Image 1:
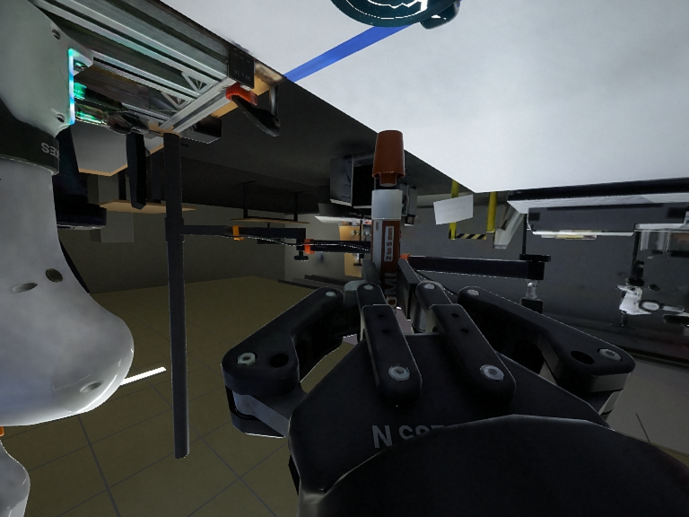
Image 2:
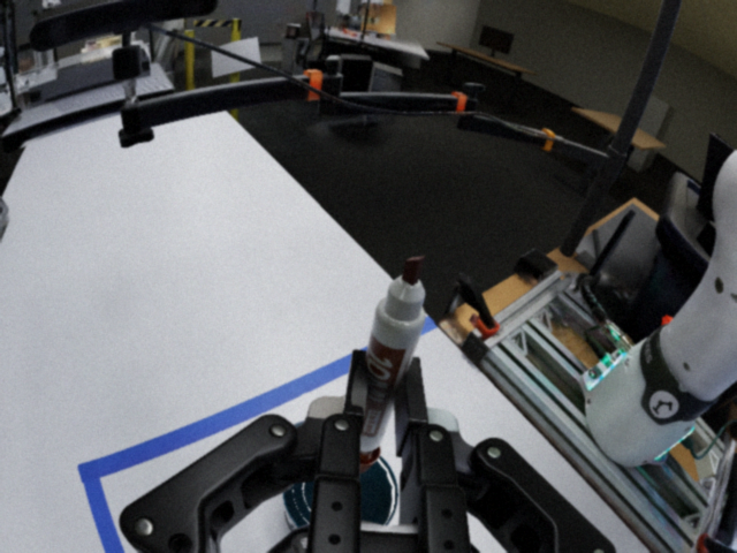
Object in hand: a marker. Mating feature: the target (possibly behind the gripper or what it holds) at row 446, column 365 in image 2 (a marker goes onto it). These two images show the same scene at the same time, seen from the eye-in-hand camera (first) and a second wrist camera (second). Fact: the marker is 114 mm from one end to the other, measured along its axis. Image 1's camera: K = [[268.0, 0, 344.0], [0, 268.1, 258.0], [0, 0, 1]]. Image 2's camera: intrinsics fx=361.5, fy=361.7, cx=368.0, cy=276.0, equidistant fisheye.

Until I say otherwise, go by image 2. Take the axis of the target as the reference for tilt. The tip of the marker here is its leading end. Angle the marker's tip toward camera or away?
away
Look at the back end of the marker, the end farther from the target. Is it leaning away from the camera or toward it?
Away
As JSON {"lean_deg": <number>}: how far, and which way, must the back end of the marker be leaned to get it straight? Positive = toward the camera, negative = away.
{"lean_deg": 5}
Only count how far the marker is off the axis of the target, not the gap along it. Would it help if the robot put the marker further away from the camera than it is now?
No
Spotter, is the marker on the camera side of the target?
No
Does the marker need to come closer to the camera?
Yes.
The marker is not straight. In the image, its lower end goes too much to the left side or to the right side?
right
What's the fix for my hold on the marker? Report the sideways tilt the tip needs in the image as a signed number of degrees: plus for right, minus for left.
-2°
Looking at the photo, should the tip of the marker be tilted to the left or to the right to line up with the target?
To the left.
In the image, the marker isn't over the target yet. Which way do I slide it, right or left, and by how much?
Right, 2 mm
